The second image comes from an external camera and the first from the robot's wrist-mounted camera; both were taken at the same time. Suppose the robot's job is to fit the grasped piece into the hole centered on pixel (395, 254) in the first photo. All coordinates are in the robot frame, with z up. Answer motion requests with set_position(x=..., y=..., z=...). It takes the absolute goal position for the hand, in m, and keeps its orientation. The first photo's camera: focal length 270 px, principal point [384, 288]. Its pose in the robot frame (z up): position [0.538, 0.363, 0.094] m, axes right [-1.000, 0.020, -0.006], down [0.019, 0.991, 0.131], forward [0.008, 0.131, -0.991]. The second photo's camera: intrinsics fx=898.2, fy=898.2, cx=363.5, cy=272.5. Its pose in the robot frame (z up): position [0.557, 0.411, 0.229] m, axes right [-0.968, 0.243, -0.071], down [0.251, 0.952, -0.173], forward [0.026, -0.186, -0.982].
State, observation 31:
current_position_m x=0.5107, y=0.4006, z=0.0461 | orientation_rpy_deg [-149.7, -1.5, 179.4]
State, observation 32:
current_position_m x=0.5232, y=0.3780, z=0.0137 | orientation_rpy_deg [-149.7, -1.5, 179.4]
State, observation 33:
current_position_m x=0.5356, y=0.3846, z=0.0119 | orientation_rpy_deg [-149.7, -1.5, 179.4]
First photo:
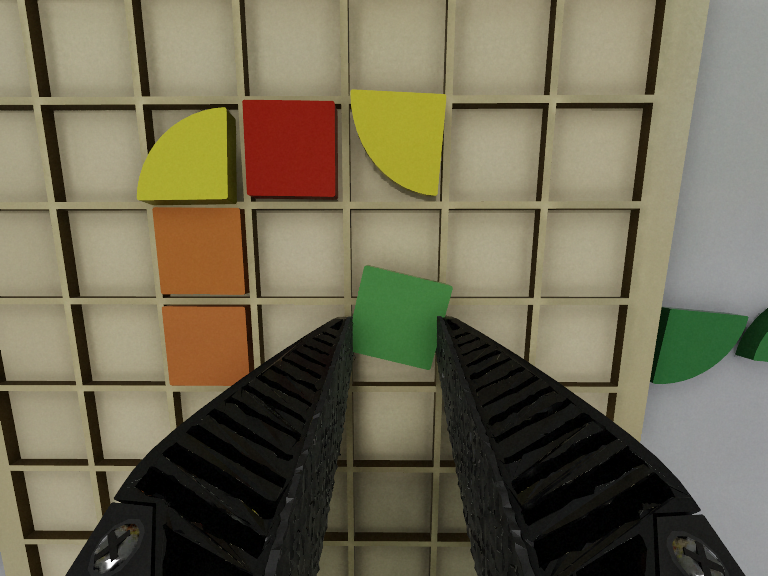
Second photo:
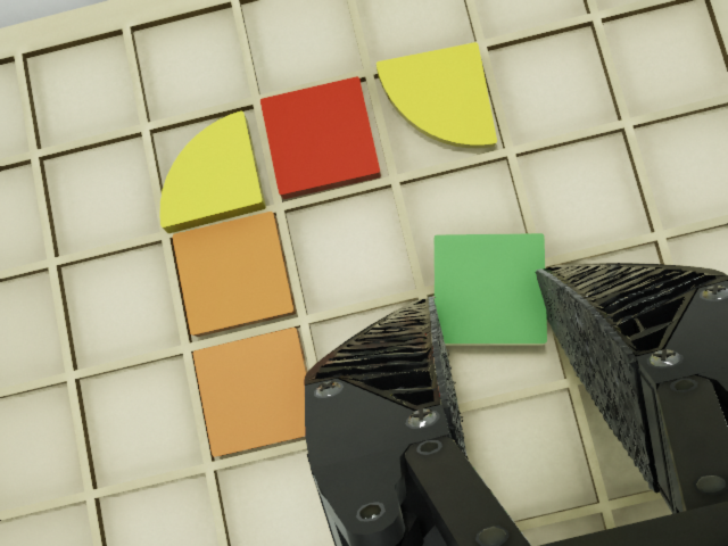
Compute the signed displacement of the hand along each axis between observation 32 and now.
x=0.0124, y=0.0066, z=-0.0018
